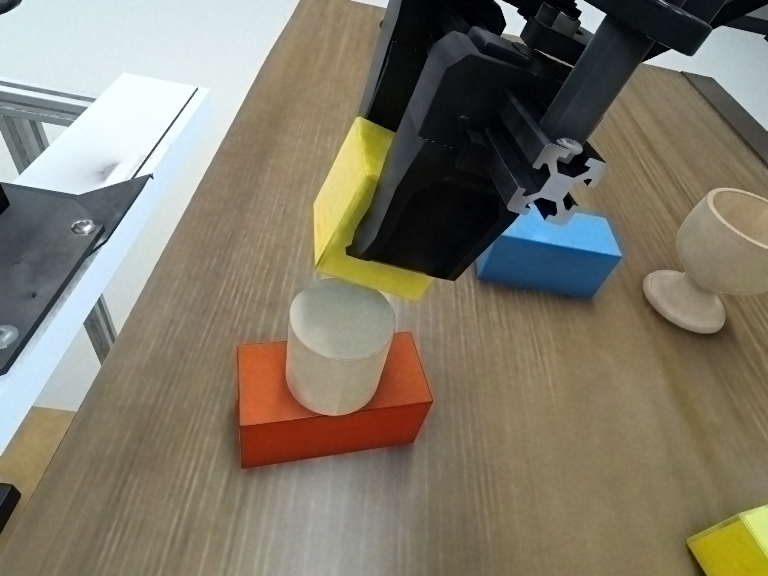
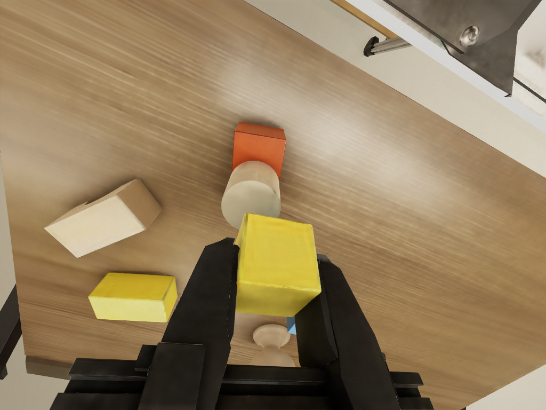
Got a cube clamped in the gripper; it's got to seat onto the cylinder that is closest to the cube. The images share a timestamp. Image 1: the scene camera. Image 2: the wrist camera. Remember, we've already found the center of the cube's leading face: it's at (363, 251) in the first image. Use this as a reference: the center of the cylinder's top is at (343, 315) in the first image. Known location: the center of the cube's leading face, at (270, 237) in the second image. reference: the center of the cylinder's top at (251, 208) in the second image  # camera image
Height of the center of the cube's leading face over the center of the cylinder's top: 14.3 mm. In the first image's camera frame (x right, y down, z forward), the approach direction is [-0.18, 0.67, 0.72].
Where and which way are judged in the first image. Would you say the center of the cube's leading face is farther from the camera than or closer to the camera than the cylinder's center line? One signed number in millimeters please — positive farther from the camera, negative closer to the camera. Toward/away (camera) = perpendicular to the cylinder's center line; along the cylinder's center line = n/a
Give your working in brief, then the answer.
The first image: leading end at (363, 251), cylinder at (343, 315)
The second image: leading end at (270, 237), cylinder at (251, 208)
Let g be the gap along the axis, d the offset away from the first image's camera, and s the offset to the right in the first image
s ≈ 1.9 mm
In the first image it looks 18.0 mm out along the axis: 0.64 g + 0.77 d - 0.01 s = 18.0
In the second image it looks 10.3 mm across the axis (right is positive): 0.95 d - 0.32 s = 10.3
Solving: g = 14.3 mm, d = 11.5 mm
Answer: +11.5
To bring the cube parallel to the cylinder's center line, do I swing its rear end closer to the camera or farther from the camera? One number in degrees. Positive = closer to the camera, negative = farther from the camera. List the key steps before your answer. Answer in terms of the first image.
If it were straight, the cube would be seen about 48° from end-on
It's seen about 57° from end-on
Its rear end leans 57 - 48 = 9° farther from the camera, so its leading end points closer to the camera
Answer: +9
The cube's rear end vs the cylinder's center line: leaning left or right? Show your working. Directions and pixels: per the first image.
Leading end at (363, 251)
10 mm back along its center line: (379, 224)
If it were straight, that would be at (368, 223)
The difference has a component of 11.0 px right
At about 3.84 px/mm, that's 11.0 / 3.84 = 2.9 mm
Its rear end leans asin(2.9 / 10) = 17° that way, so its leading end points left
Answer: Right
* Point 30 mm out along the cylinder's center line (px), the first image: (358, 234)
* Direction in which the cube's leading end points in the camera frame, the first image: [-0.46, 0.68, 0.57]
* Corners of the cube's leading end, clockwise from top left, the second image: (245, 210), (313, 223), (289, 257), (233, 248)
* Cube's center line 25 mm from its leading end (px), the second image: (270, 291)
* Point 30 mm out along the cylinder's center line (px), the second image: (246, 247)
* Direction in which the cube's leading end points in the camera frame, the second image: [0.00, -0.74, 0.68]
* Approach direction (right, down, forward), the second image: [-0.02, -0.49, 0.87]
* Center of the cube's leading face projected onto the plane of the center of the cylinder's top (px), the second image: (270, 220)
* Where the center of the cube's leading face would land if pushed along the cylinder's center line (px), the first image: (355, 287)
